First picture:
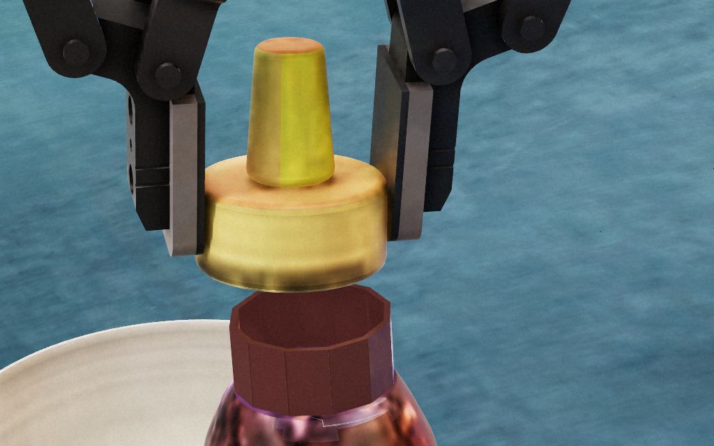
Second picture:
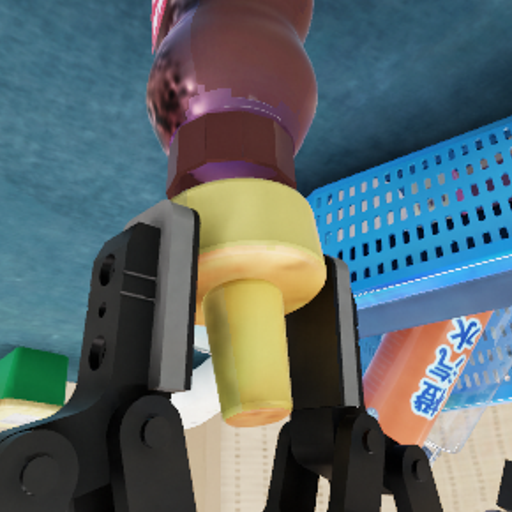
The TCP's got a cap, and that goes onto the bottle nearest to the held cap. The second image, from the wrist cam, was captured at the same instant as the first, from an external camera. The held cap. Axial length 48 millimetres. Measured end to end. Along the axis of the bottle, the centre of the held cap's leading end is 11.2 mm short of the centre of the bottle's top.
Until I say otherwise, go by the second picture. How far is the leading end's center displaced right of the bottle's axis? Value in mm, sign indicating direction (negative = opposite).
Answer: 0
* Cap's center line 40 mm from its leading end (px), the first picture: [289, 81]
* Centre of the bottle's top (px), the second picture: [232, 198]
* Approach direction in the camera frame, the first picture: [0.06, 0.91, 0.40]

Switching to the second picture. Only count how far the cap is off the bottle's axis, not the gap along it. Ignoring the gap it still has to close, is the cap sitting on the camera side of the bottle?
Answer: Yes

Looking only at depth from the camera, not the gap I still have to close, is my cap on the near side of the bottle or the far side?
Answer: It's on the near side.

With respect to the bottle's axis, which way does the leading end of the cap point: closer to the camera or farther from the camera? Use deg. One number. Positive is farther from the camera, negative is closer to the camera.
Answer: 1

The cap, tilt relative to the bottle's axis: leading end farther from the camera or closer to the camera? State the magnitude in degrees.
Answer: Farther, 1 degree
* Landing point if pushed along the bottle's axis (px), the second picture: [232, 189]
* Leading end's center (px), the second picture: [232, 225]
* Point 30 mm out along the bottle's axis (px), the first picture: [300, 185]
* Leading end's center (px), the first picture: [291, 262]

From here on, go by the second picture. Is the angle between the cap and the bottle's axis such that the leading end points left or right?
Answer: Left

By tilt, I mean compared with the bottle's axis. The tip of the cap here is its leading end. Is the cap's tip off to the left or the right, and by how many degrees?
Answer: The left, 6°
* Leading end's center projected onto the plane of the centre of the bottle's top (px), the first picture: [294, 309]
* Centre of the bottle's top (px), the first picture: [310, 314]
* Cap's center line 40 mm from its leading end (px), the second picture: [253, 381]
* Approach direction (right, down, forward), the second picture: [-0.03, -0.85, 0.53]

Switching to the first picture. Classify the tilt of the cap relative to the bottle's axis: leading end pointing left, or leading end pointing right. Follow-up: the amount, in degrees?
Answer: Left, 4 degrees

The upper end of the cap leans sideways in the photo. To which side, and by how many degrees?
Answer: Right, 4°
